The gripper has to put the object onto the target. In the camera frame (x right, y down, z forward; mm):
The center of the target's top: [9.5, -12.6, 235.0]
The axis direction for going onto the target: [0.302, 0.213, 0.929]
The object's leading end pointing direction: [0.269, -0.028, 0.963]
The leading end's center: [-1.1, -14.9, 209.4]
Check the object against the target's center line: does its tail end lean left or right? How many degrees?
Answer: 1° right

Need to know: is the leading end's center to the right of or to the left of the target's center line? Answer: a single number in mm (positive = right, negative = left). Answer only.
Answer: -2.4

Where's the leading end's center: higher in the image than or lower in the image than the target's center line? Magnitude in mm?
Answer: 3.5 mm lower

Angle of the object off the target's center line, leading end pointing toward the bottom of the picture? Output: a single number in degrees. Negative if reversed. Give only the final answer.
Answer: -14
